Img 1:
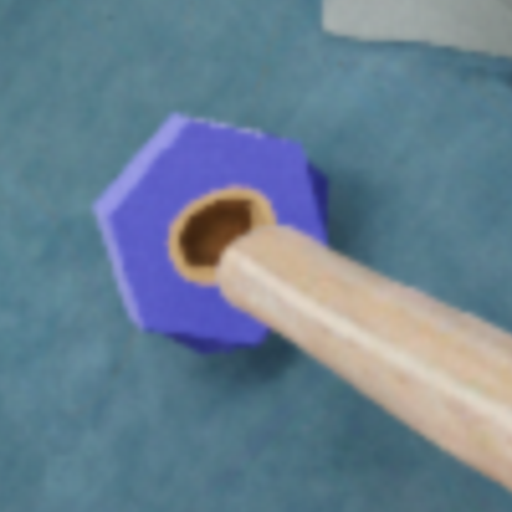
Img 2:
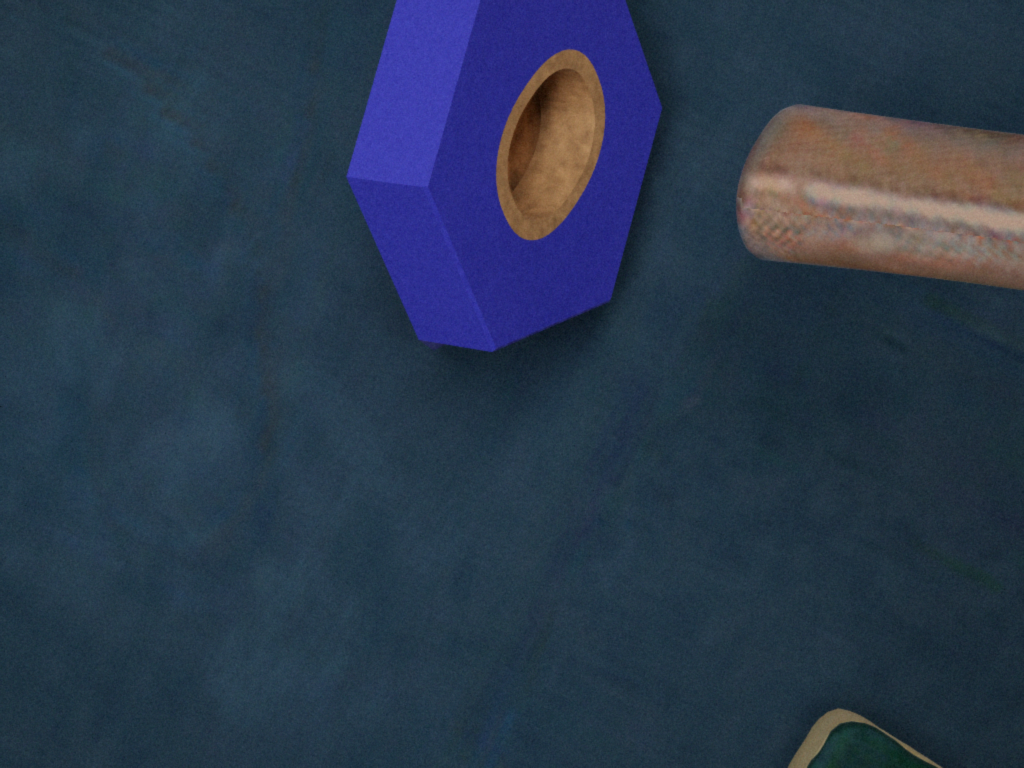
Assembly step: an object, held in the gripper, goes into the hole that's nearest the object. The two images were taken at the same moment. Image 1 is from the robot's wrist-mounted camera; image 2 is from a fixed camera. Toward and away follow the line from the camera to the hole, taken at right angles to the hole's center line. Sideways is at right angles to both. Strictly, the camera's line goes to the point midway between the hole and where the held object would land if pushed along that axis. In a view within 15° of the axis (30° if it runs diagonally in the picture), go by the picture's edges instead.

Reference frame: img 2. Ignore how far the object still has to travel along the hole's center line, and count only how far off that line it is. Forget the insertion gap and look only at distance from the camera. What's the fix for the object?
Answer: Move it away from the camera.
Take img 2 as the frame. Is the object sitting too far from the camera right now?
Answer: No
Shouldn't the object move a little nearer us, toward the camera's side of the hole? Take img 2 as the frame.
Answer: No
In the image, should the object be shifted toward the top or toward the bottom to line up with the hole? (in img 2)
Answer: Toward the top
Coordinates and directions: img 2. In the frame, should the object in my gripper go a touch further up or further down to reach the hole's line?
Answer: up
